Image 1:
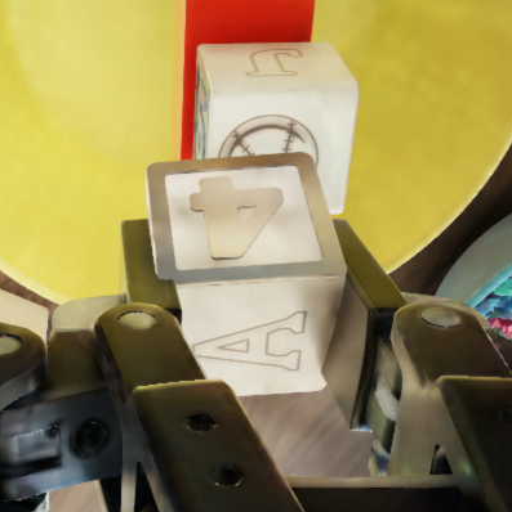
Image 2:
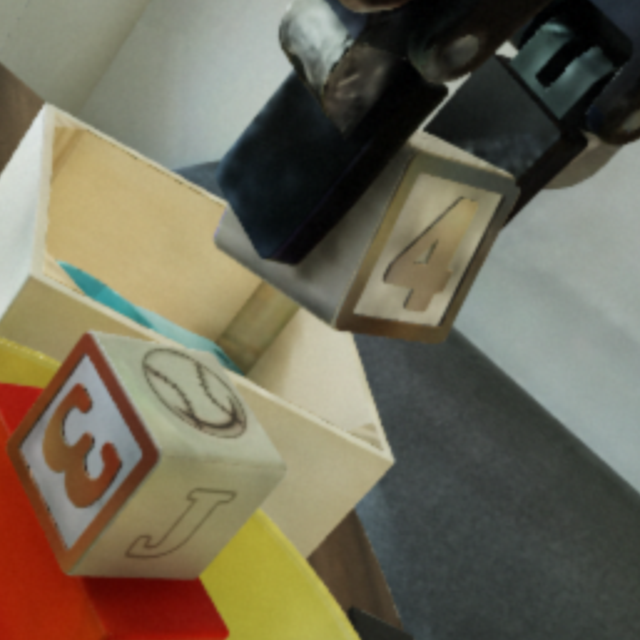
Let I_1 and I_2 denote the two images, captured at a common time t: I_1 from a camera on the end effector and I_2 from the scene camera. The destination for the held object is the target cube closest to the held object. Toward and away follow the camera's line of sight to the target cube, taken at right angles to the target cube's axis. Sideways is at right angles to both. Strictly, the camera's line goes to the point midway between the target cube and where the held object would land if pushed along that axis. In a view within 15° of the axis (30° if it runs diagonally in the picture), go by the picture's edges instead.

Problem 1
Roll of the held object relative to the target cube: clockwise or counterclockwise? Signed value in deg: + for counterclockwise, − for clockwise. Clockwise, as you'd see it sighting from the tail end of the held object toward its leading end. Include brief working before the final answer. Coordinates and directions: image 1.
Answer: Across its leading end, its midline runs from (147, 224) to (303, 212)
Matched to the target cube, that would run from (147, 221) to (303, 215)
So it's rolled about 3° counterclockwise
Answer: 3
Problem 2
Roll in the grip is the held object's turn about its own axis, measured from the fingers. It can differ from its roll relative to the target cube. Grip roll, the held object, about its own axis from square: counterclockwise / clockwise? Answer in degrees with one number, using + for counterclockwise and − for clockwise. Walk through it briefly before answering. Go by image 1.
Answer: Across its leading end, its midline runs from (147, 224) to (303, 212)
Square in the fingers, that would run from (147, 218) to (302, 218)
So it's rolled about 6° counterclockwise
Answer: 6
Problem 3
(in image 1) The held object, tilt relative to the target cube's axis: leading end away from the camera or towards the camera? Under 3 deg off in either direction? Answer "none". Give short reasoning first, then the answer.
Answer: Leading end at (225, 218)
30 mm back along its center line: (249, 339)
If it were straight, that would be at (245, 305)
The difference has a component of 37.7 px away from the camera
At about 5.05 px/mm, that's 37.7 / 5.05 = 7.5 mm
Its tail end leans asin(7.5 / 30) = 14° that way, so its leading end points towards the camera
Answer: towards
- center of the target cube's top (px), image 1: (279, 154)
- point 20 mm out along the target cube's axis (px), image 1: (295, 197)
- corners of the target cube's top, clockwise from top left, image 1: (208, 88), (362, 85), (344, 216), (202, 218)
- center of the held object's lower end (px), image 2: (324, 295)
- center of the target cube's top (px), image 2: (189, 397)
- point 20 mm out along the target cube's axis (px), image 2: (258, 311)
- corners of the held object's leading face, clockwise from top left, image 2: (207, 246), (317, 265), (442, 346), (331, 332)
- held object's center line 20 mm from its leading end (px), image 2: (376, 187)
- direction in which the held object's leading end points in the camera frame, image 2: [-0.36, 0.88, 0.30]
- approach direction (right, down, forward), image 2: [-0.49, 0.74, 0.46]
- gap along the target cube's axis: 24.6 mm
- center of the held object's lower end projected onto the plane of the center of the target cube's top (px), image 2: (240, 397)
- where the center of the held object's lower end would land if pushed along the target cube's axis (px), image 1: (212, 164)
